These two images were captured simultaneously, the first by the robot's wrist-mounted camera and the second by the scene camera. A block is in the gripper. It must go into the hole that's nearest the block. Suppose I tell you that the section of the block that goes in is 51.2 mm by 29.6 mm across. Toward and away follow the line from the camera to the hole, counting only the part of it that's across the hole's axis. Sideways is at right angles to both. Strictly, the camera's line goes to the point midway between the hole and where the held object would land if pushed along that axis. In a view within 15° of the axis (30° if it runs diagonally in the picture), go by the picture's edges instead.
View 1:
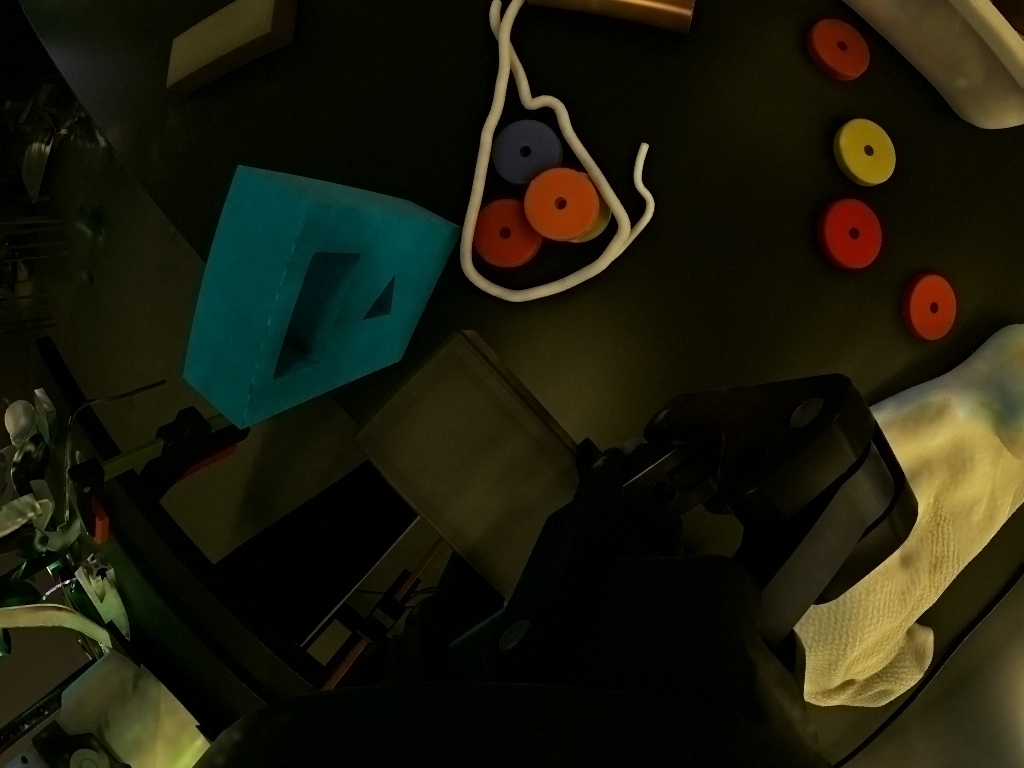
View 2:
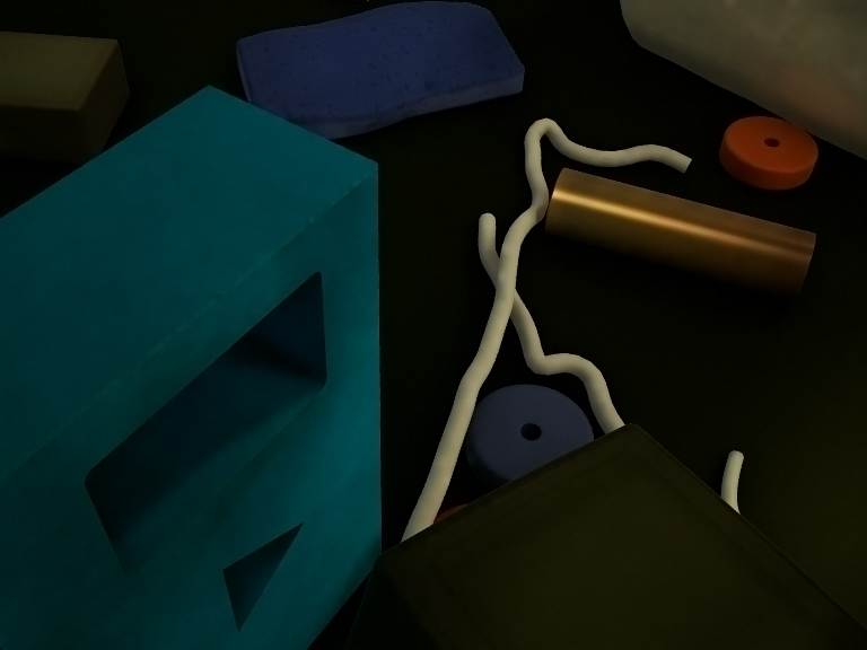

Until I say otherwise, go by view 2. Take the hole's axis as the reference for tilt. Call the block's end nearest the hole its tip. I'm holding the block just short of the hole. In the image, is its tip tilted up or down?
Up
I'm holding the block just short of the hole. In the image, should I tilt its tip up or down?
Down
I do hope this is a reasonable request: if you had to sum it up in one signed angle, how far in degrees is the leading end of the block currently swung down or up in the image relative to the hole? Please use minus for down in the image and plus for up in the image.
+16°
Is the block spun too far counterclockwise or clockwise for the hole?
Clockwise
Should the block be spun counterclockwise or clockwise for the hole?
Counterclockwise
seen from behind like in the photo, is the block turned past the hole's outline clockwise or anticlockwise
clockwise
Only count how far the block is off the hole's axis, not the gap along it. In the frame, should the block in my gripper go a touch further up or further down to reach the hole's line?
down
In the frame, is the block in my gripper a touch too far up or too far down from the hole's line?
up
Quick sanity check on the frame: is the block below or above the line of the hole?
Above
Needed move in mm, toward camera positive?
-5 mm
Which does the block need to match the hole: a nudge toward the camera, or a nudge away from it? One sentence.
It needs a nudge away from the camera.
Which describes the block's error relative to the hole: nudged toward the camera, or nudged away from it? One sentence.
It's nudged toward the camera.
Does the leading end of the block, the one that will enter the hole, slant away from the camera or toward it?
away
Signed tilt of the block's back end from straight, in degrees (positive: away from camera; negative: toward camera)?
-8°
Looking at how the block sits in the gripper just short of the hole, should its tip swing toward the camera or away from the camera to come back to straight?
Its tip should swing 8° toward the camera.
